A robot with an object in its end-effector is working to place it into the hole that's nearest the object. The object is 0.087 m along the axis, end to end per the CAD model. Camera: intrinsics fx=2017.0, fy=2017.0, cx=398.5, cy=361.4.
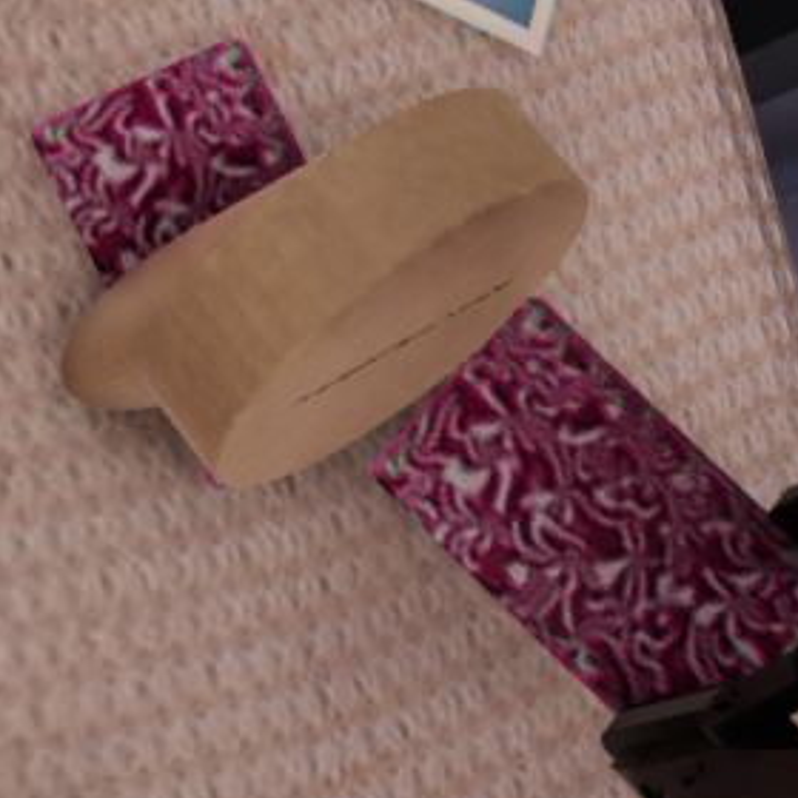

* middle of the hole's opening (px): [406, 340]
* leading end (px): [453, 377]
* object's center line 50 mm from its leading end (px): [641, 557]
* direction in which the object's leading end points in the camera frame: [-0.72, -0.69, 0.00]
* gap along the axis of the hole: 12.3 mm
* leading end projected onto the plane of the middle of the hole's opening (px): [415, 328]
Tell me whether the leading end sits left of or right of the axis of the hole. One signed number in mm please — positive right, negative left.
2.7
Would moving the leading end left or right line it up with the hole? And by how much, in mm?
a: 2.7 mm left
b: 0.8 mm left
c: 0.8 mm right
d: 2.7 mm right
a
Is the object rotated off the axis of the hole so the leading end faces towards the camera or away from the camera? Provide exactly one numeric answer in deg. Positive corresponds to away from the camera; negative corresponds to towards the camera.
-14
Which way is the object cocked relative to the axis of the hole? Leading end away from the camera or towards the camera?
towards
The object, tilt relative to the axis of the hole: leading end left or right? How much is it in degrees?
left, 8°
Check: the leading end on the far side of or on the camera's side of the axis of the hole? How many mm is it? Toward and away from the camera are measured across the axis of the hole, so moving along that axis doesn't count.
Unclear from this view: somewhere between 6.0 mm to the camera's side and 4.0 mm to the far side. A closer look or another angle would help.
